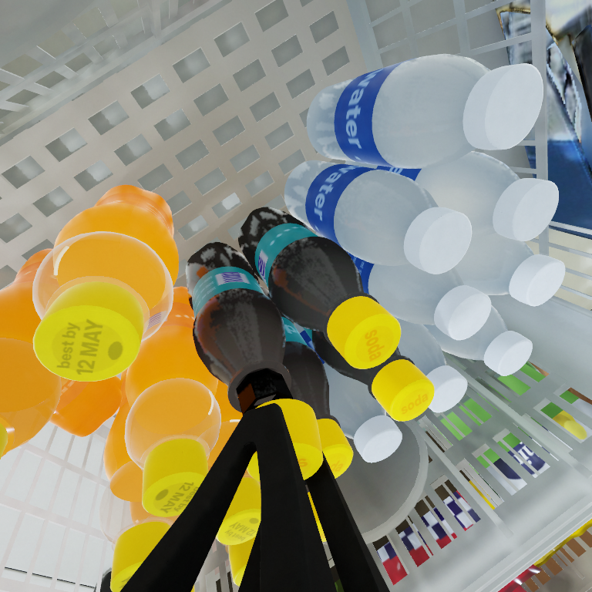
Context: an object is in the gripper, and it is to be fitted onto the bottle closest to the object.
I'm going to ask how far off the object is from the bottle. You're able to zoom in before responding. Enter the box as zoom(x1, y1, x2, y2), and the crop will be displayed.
zoom(200, 360, 330, 490)
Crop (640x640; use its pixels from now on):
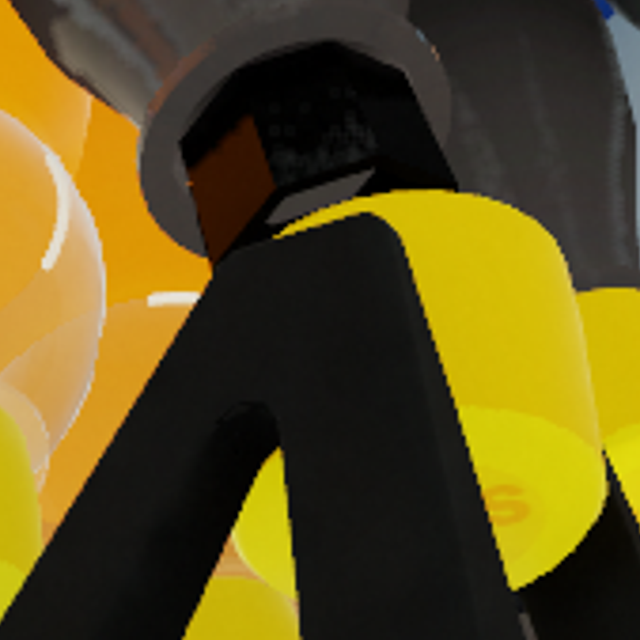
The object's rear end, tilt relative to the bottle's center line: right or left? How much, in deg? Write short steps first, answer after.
Leading end at (401,297)
10 mm back along its center line: (412,413)
If it were straight, that would be at (441,396)
The difference has a component of 33.1 px left
At about 13.28 px/mm, that's 33.1 / 13.28 = 2.5 mm
Its rear end leans asin(2.5 / 10) = 14° that way, so its leading end points right
=> Left, 14°
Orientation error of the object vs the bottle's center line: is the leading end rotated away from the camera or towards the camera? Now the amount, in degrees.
Towards, 5°
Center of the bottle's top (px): (344,260)
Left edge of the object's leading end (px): (237,333)
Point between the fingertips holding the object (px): (413,328)
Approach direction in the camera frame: [-0.34, -0.43, 0.84]
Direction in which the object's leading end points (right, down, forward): [-0.12, -0.57, 0.82]
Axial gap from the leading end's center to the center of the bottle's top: 6.3 mm
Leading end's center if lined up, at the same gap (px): (365,317)
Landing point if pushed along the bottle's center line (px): (379,241)
